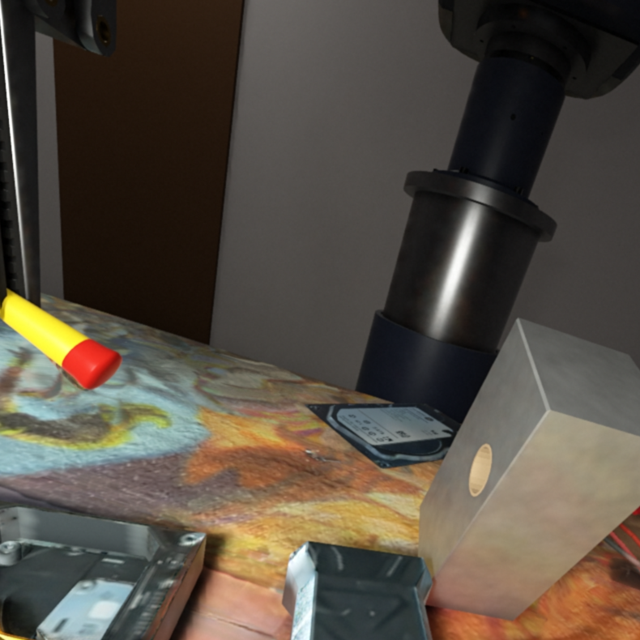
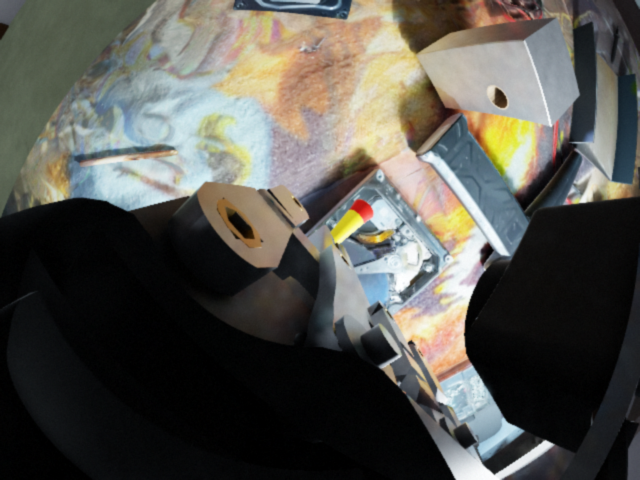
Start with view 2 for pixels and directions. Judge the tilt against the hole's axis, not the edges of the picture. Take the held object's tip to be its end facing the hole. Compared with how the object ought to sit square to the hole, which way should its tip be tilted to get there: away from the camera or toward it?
Toward it
